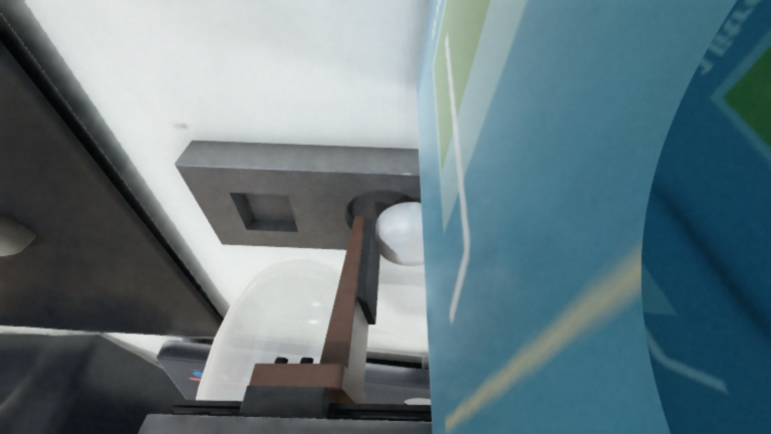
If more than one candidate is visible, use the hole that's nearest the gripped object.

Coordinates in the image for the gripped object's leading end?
[411, 226]
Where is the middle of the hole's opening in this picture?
[384, 218]
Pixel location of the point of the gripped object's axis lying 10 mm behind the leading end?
[411, 243]
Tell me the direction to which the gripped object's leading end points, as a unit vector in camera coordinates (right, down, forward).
[0.05, -0.74, 0.67]
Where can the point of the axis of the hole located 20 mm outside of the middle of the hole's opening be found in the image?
[382, 253]
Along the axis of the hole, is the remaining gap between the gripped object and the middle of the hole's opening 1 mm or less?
No
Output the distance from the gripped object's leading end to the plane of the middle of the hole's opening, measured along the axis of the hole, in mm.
5.0 mm
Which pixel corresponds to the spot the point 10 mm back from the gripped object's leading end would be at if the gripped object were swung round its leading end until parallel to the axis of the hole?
[411, 243]
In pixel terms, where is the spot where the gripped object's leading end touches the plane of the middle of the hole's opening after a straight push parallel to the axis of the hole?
[410, 217]
